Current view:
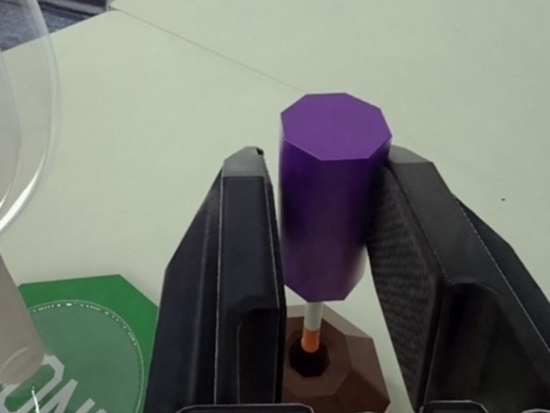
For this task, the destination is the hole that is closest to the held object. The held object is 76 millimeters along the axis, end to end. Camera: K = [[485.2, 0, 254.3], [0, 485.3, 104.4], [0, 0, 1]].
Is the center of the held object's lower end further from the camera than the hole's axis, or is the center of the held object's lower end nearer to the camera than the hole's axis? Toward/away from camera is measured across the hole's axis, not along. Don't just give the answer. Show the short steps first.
Bottom at (309, 347), hole at (309, 353)
Gap along the axis ≈ 7.1 mm
Pushed straight in, it lands at (308, 360)
Its miss has a component of 7.0 px nearer to the camera
Scale that way ≈ 3.63 px/mm
Offset = 7.0 / 3.63 = 1.9 mm
So: Nearer

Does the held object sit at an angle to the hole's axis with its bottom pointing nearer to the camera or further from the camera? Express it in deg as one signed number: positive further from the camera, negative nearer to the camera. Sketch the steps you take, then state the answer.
If it were straight, the held object would be seen about 28° from end-on
It's seen about 27° from end-on
Its top leans 28 - 27 = 1° nearer to the camera, so its bottom points further from the camera
So: +1

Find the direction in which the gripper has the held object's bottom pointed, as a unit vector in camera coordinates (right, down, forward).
[0.01, 0.80, 0.60]

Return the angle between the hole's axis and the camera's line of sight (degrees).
27

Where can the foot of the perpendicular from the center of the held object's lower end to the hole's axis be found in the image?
(310, 340)

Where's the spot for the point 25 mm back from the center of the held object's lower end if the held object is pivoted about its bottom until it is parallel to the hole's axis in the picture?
(315, 291)

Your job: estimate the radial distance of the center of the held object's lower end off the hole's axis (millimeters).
1.9
